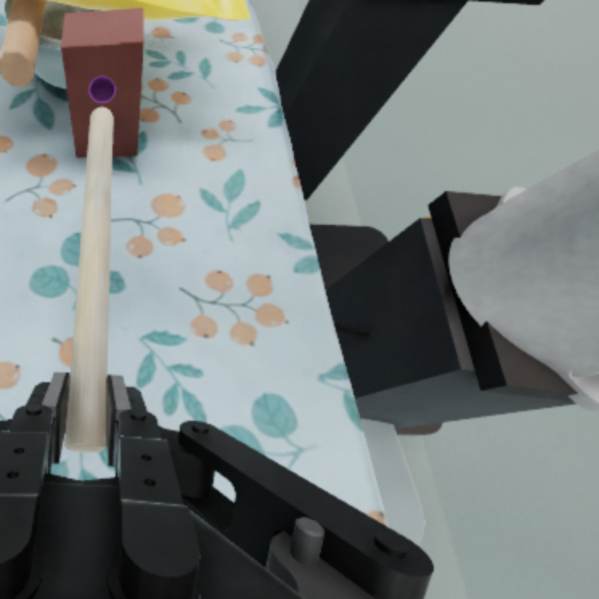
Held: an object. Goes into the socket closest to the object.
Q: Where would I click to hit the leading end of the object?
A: [101, 118]
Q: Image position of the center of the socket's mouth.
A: [102, 90]
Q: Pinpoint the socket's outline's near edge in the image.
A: [103, 77]
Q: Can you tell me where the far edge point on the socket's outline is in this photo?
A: [101, 101]
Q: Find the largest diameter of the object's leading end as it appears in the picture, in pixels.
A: 23 px
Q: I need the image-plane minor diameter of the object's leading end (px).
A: 23 px
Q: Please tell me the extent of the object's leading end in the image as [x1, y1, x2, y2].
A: [90, 106, 113, 130]
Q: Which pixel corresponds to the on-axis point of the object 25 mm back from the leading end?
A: [100, 139]
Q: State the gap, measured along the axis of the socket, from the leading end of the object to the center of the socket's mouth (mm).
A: 37 mm
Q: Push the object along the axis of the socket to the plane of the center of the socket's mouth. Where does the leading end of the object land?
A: [103, 84]
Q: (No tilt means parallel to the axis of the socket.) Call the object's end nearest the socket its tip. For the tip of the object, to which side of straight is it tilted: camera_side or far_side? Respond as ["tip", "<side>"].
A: ["tip", "far_side"]
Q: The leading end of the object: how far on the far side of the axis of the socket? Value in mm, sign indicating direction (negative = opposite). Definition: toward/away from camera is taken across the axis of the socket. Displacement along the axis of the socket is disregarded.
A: -4
